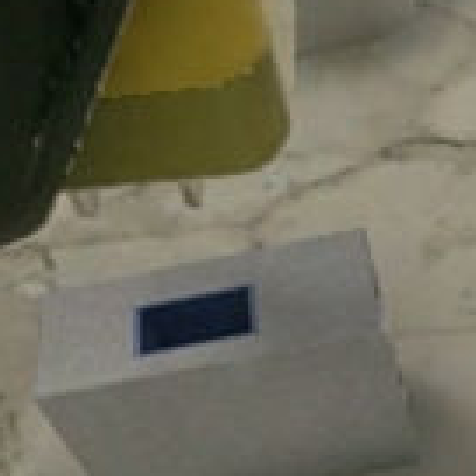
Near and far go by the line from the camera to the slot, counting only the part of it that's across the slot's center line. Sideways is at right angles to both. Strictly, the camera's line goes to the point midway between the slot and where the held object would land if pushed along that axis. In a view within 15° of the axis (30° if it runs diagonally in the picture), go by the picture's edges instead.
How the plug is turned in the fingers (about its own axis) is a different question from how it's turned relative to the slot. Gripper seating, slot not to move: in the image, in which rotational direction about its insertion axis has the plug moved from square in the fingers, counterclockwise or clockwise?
Clockwise
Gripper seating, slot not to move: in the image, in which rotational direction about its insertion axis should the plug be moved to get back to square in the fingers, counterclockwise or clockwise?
Counterclockwise
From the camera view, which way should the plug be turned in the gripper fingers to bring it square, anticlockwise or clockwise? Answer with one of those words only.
anticlockwise
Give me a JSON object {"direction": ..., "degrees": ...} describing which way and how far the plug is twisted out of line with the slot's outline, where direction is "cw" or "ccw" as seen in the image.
{"direction": "cw", "degrees": 7.7}
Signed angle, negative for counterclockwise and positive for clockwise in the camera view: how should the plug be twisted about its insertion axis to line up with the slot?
-7.7°
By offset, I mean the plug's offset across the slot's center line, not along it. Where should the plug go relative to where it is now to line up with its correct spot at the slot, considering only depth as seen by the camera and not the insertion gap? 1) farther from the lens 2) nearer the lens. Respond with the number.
1
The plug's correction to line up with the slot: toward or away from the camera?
Away
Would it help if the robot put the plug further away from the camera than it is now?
Yes
